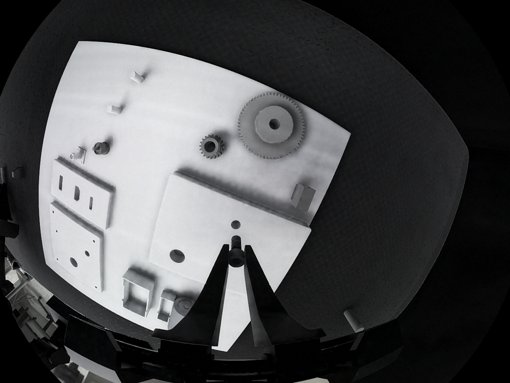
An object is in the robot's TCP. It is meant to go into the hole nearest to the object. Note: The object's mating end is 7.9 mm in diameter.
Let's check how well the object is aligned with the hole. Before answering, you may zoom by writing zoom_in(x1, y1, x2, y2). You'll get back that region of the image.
zoom_in(180, 190, 280, 290)
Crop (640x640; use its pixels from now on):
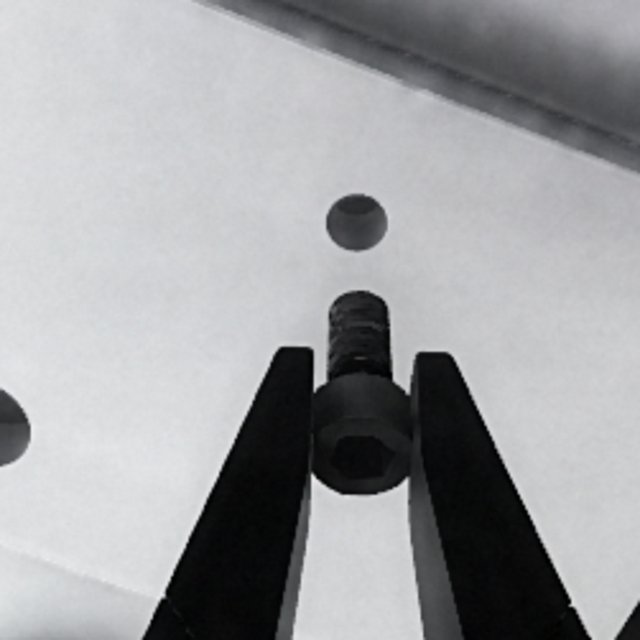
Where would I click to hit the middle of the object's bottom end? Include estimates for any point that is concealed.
(358, 312)
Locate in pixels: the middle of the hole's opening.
(357, 223)
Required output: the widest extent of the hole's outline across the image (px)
61 px
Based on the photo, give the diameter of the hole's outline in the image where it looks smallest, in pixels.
55 px
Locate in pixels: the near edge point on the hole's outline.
(356, 194)
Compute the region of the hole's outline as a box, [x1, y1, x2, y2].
[326, 195, 387, 250]
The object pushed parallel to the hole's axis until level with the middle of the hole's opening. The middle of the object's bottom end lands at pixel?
(357, 237)
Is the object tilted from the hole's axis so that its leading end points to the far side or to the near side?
Near side
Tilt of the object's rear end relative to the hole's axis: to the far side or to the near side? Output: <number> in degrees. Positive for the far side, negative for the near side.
+8
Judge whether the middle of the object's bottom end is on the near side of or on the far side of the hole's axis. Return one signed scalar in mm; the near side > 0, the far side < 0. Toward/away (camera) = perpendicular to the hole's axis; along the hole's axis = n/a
-2
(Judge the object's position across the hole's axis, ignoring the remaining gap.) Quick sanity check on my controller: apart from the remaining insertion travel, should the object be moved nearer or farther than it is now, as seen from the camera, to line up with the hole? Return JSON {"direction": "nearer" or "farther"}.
{"direction": "nearer"}
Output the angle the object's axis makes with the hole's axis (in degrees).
8°
